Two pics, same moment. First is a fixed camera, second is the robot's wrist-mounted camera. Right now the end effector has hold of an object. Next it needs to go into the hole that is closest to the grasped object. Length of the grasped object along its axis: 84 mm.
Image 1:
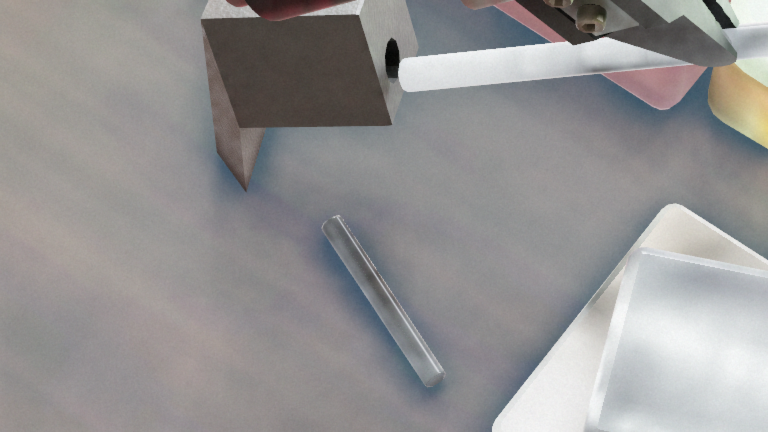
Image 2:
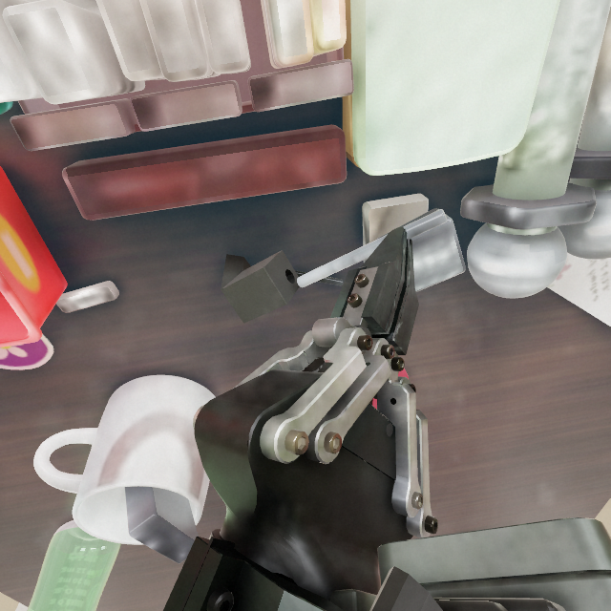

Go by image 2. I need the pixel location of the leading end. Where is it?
(299, 282)
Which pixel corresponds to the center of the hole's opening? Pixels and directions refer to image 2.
(290, 276)
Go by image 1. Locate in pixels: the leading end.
(403, 75)
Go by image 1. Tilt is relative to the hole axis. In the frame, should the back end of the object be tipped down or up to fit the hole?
down
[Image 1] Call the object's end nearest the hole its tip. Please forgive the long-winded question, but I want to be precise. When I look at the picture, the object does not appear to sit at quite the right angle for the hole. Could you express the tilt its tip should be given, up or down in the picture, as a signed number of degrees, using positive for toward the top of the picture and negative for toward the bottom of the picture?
+4°
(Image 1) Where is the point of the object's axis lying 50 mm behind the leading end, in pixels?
(652, 50)
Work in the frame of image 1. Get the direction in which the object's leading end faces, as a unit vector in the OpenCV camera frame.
[-0.93, 0.07, 0.36]
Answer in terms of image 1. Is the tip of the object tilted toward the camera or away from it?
away
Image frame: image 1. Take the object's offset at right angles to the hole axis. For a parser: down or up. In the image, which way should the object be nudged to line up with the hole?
up
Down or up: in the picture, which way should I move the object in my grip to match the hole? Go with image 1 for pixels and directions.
up
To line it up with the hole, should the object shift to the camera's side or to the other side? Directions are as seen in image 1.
the other side
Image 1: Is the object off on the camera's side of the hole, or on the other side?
the camera's side
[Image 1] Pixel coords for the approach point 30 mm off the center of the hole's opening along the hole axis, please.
(540, 57)
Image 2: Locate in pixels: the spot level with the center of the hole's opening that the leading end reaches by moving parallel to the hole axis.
(294, 285)
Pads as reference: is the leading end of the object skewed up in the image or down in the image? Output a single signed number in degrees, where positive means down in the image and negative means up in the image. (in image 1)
1
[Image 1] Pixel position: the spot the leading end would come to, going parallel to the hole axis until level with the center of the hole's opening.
(384, 75)
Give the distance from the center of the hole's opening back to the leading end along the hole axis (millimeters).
3.7 mm
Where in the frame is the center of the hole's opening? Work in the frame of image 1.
(392, 60)
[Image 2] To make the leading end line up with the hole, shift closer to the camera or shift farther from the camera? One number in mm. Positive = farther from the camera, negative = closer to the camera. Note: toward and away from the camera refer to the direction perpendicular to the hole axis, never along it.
-0.3
